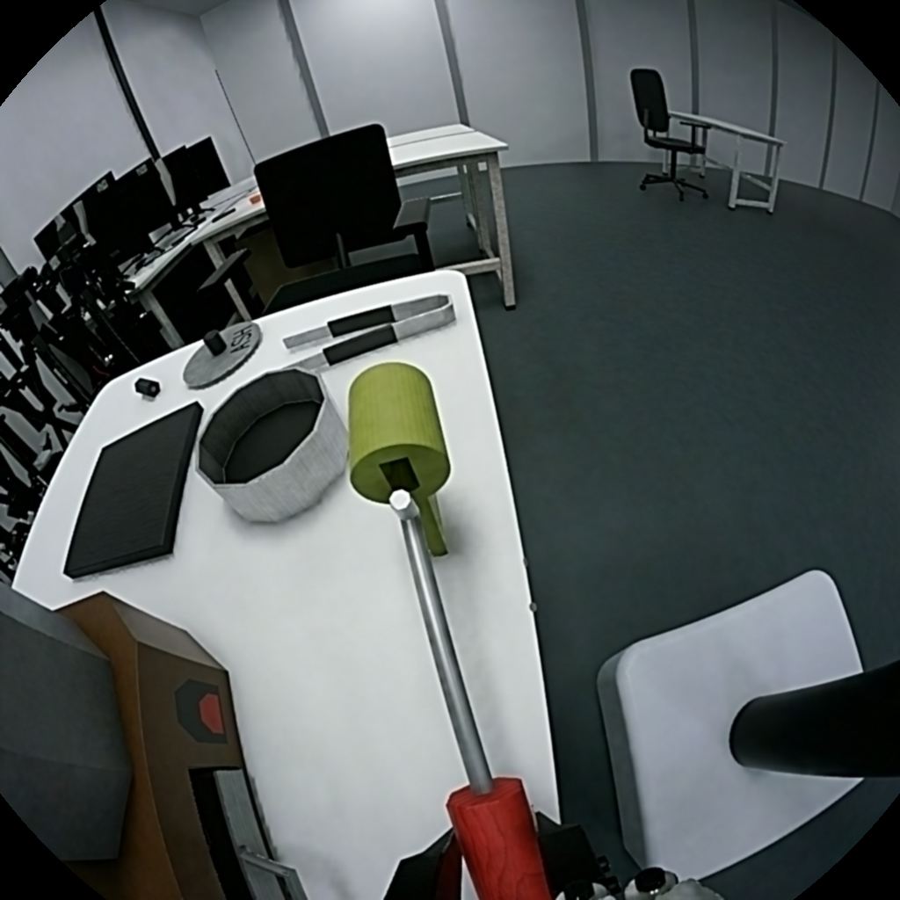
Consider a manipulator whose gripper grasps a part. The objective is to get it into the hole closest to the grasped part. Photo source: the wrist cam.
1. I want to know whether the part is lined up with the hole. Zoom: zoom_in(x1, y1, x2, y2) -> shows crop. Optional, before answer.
zoom_in(220, 370, 560, 710)
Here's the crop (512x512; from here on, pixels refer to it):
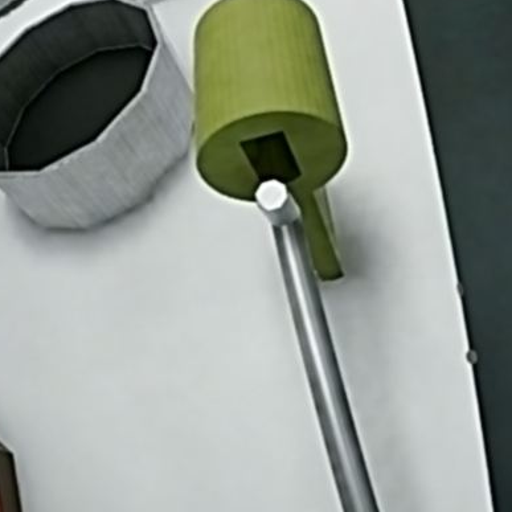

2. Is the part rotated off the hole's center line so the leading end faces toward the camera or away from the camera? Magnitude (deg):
Toward, 8.6°

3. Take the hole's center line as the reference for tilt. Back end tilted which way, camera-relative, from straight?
Away from the camera.

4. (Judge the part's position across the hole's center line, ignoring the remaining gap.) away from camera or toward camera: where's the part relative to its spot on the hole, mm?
toward camera, 3 mm

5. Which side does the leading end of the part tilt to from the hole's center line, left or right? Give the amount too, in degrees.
Left, 4.3°

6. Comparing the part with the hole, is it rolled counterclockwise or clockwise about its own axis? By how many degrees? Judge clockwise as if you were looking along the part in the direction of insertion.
Clockwise, 0.7°

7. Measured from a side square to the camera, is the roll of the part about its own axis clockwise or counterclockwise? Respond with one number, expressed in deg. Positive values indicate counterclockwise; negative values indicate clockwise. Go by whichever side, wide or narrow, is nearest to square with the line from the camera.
8.4
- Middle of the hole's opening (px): x=272, y=161
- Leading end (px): x=277, y=195
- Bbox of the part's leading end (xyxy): [256, 178, 295, 209]
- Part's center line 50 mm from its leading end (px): x=329, y=408
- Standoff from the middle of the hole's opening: 12 mm
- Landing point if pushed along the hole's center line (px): x=271, y=154
